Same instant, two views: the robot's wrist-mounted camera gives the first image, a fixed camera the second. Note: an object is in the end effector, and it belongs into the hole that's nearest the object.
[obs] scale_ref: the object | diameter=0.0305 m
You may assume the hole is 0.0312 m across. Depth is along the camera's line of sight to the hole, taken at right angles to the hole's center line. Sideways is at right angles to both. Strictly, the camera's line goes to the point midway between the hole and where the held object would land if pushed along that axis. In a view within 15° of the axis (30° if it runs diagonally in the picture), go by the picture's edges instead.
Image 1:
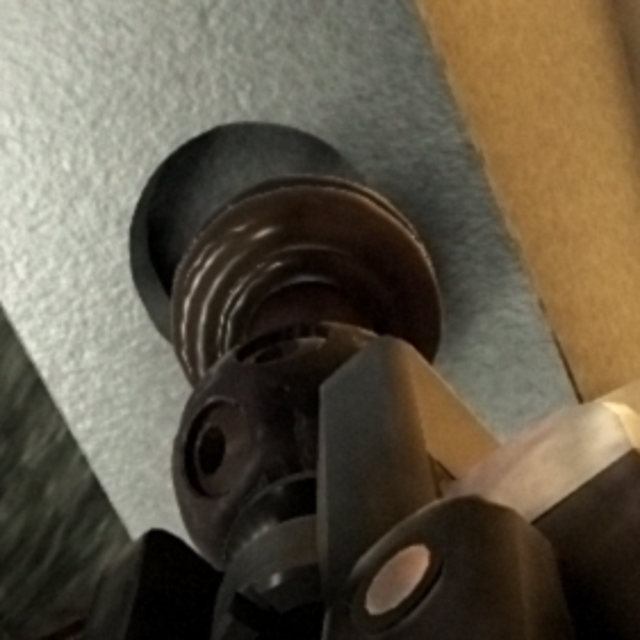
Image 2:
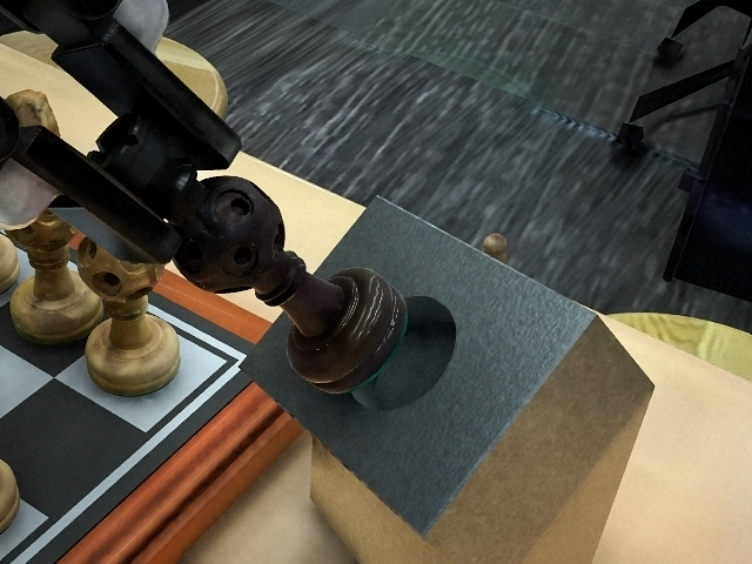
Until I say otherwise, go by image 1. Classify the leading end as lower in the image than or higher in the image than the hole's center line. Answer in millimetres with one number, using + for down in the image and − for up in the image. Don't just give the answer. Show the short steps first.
Leading end at (304, 300), hole at (258, 257)
Gap along the axis ≈ 6.9 mm
Pushed straight in, it lands at (308, 288)
Its miss has a component of 31.0 px down in the image
Scale that way ≈ 8.33 px/mm
Offset = 31.0 / 8.33 = 3.7 mm
Answer: 3.7
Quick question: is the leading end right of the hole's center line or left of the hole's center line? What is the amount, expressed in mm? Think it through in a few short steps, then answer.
Leading end at (304, 300), hole at (258, 257)
Gap along the axis ≈ 6.9 mm
Pushed straight in, it lands at (308, 288)
Its miss has a component of 48.4 px right
Scale that way ≈ 8.24 px/mm
Offset = 48.4 / 8.24 = 5.9 mm
Answer: 5.9 mm right
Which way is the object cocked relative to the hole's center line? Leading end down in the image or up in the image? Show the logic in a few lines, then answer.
Leading end at (304, 300)
30 mm back along its center line: (312, 401)
If it were straight, that would be at (286, 367)
The difference has a component of 34.9 px down in the image
At about 9.98 px/mm, that's 34.9 / 9.98 = 3.5 mm
Its tail end leans asin(3.5 / 30) = 7° that way, so its leading end points up in the image
Answer: up
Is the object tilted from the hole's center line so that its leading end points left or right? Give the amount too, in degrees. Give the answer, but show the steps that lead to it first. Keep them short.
Leading end at (304, 300)
30 mm back along its center line: (312, 401)
If it were straight, that would be at (286, 367)
The difference has a component of 24.7 px right
At about 10.21 px/mm, that's 24.7 / 10.21 = 2.4 mm
Its tail end leans asin(2.4 / 30) = 5° that way, so its leading end points left
Answer: 5° left
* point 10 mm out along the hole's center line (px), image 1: (251, 273)
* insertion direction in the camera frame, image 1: [0.00, -0.41, 0.91]
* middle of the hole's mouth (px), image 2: (399, 351)
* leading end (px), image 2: (360, 340)
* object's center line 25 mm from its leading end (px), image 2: (290, 285)
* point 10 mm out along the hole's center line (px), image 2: (377, 332)
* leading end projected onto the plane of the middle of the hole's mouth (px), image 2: (376, 353)
